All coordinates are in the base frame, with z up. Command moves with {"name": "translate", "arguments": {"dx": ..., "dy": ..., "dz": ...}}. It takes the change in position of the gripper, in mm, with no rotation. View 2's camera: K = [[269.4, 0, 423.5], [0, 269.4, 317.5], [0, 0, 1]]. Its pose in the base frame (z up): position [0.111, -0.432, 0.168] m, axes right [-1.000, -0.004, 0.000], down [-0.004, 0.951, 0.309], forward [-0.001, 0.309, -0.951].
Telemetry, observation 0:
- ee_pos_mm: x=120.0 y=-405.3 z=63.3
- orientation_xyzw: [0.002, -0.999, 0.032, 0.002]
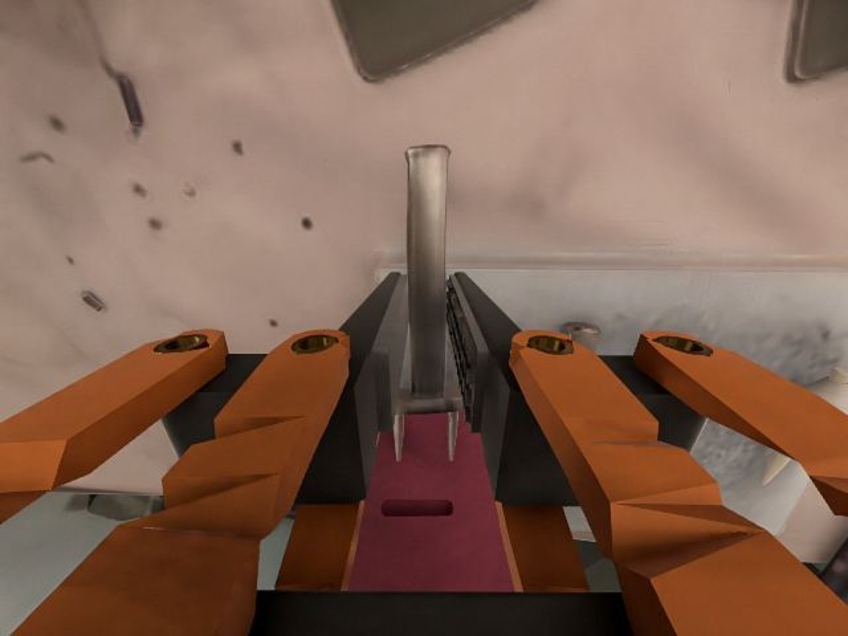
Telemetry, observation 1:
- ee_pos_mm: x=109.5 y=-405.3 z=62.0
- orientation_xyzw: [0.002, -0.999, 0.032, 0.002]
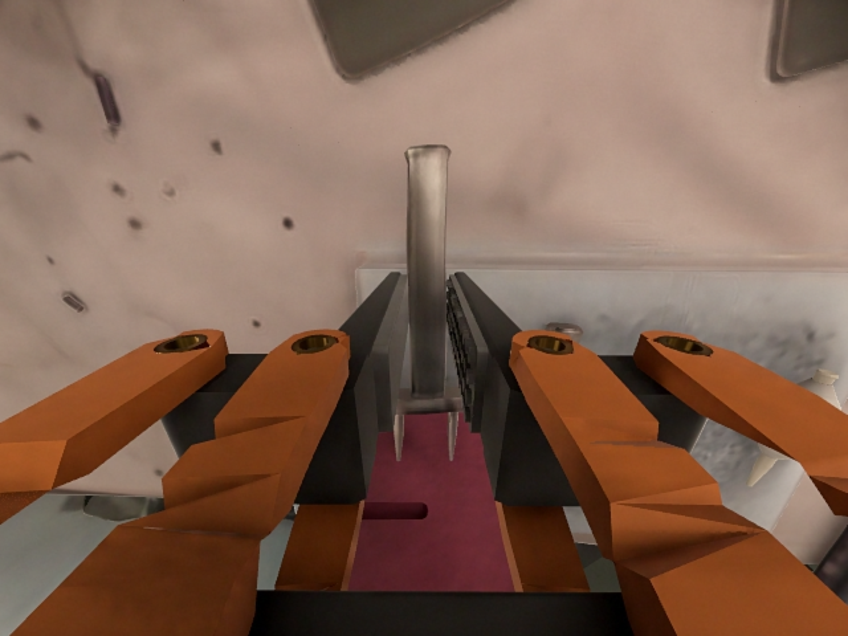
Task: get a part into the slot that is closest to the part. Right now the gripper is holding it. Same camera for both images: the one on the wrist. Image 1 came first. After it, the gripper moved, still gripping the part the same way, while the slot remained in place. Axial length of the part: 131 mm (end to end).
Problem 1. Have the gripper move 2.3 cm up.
{"name": "translate", "arguments": {"dx": 0.0, "dy": 0.0, "dz": 23.0}}
